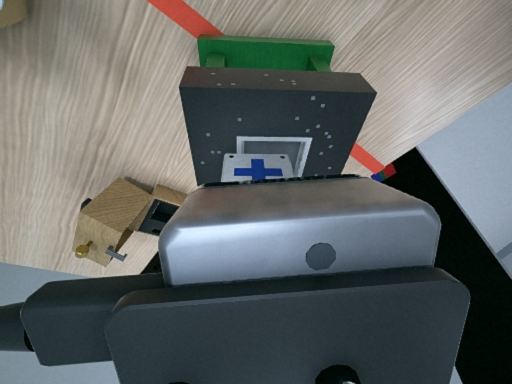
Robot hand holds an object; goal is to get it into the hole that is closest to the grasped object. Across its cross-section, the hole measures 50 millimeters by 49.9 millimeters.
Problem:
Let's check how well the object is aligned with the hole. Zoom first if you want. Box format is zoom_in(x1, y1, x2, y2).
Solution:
zoom_in(160, 90, 340, 270)
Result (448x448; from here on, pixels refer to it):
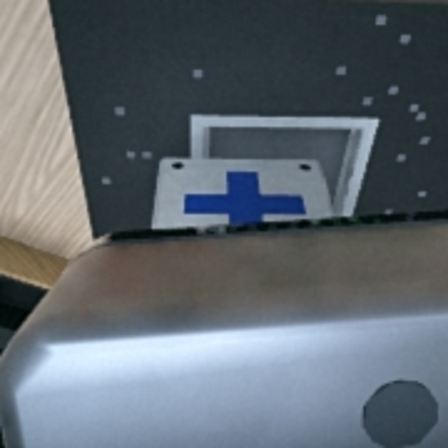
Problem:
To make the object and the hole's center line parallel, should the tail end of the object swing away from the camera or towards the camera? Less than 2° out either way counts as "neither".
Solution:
Away
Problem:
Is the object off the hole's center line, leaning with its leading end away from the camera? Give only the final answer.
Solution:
Yes
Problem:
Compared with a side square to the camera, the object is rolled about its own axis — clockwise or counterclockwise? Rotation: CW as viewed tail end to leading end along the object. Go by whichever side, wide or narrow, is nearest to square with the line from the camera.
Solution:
Clockwise
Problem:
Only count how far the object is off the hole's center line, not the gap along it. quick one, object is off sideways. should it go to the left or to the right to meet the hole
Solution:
to the right
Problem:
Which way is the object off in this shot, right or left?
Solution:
It's off to the left.
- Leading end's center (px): (237, 220)
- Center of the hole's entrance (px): (276, 188)
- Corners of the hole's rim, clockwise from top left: (203, 126), (363, 129), (334, 239), (202, 239)
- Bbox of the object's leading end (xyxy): [159, 155, 320, 274]
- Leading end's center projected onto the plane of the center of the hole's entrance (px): (235, 190)
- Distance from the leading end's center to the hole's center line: 13.9 mm
